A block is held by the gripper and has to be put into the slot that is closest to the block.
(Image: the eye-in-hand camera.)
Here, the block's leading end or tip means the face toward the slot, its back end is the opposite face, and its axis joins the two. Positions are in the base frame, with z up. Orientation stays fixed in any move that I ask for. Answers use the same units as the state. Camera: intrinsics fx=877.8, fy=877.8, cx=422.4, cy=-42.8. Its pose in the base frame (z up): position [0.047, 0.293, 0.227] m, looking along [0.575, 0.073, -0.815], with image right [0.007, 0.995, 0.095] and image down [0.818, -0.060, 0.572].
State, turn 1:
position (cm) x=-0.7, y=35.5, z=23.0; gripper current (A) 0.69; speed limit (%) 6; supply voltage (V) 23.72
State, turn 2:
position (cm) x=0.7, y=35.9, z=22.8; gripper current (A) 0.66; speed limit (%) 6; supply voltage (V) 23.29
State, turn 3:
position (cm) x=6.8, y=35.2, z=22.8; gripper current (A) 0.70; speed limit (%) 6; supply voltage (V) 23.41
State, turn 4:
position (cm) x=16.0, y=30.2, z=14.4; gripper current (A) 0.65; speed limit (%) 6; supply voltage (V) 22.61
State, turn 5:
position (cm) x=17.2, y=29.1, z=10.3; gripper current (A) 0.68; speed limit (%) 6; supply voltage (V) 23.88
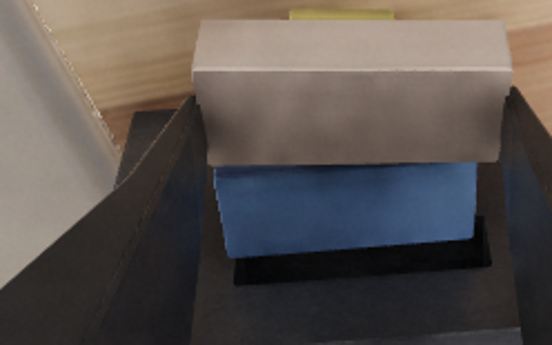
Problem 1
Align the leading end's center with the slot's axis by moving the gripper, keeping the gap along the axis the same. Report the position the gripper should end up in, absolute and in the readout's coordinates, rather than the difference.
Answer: x=17.2, y=29.1, z=10.0
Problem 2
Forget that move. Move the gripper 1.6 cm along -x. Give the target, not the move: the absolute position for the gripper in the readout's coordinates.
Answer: x=15.6, y=29.1, z=10.3
